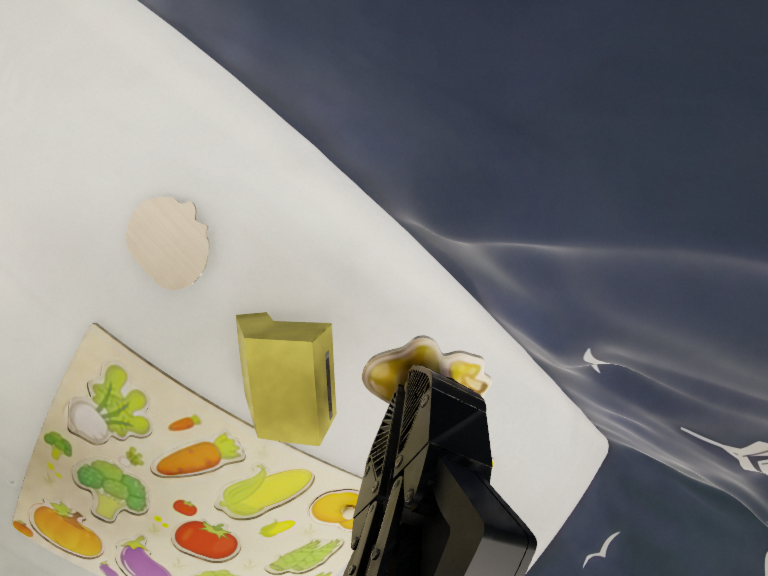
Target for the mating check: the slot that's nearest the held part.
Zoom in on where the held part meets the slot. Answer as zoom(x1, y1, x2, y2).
zoom(260, 230, 510, 480)
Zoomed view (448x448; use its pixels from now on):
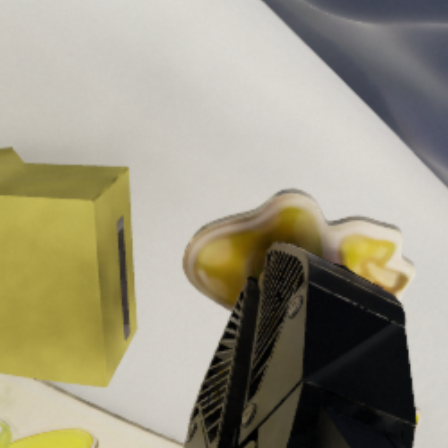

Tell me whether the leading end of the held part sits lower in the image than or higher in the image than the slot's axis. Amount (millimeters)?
higher, 6.5 mm

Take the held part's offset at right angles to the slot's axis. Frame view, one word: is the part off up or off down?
up

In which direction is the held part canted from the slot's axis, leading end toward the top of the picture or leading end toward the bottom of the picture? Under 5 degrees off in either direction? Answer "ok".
ok

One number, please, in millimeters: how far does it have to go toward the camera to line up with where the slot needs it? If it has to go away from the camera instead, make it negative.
-8.9 mm

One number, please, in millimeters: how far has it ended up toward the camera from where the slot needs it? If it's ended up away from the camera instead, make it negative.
+8.9 mm

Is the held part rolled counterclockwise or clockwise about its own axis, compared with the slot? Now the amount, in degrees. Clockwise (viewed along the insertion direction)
counterclockwise, 12 degrees

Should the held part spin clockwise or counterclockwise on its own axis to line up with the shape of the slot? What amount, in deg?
clockwise, 12 degrees

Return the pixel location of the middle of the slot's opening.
(123, 280)

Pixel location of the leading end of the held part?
(183, 262)

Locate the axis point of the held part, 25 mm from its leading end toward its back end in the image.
(267, 266)

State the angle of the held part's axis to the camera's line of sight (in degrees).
78 degrees

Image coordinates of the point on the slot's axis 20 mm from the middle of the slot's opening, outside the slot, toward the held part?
(186, 284)

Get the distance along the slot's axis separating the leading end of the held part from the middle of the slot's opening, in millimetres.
20.1 mm

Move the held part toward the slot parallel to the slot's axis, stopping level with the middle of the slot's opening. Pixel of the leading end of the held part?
(117, 259)

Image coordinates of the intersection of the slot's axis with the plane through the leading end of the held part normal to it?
(187, 284)
